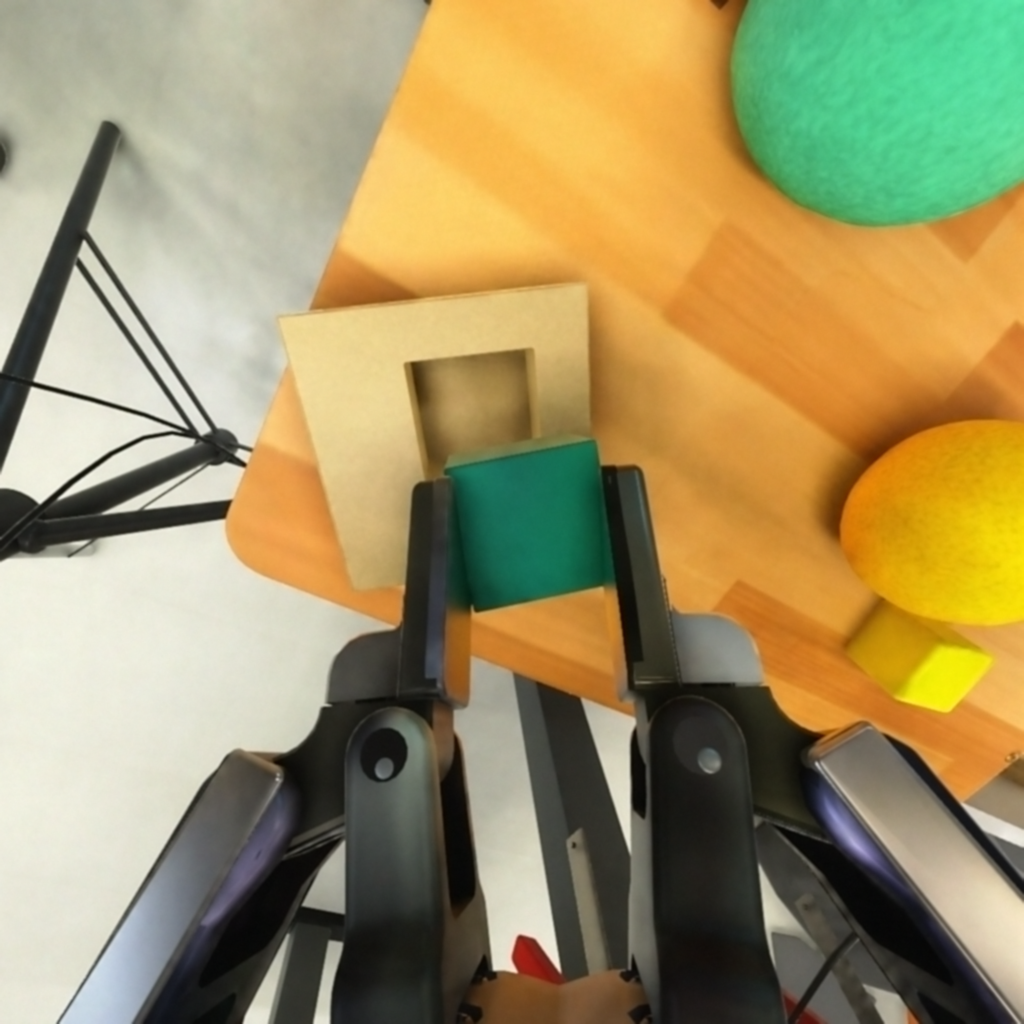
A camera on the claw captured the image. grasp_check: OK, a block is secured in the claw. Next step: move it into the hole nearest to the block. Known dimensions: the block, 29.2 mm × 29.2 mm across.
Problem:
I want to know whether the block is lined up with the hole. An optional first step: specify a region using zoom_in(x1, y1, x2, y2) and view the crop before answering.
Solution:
zoom_in(250, 220, 690, 660)
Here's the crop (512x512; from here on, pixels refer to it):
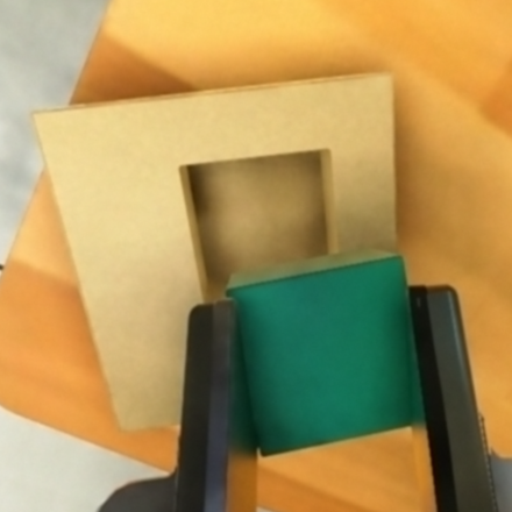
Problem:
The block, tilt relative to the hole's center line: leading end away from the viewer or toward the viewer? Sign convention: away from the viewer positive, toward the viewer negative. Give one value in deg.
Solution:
13
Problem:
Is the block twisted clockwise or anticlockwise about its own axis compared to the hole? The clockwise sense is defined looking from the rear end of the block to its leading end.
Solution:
Anticlockwise
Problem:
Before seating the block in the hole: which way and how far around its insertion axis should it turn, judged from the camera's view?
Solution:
clockwise 4°
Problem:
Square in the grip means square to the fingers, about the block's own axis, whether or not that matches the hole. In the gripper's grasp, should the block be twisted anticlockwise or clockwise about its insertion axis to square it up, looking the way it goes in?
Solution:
Clockwise
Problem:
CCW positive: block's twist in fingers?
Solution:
+5°
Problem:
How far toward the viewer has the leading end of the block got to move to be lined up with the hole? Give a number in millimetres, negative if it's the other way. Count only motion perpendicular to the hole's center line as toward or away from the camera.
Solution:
19.8
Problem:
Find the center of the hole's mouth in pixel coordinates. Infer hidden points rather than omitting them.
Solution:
(264, 232)
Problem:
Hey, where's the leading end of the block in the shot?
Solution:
(312, 327)
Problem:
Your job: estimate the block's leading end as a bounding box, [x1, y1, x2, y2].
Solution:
[230, 247, 388, 405]
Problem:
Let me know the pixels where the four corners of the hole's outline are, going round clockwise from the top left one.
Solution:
(177, 165), (330, 147), (341, 290), (204, 308)
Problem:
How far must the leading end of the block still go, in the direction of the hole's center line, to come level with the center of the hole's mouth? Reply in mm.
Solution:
Hard to tell from nearly end-on: roughly 6 to 19 mm. A side view would help.
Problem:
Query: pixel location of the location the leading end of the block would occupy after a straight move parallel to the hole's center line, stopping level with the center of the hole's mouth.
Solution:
(305, 307)
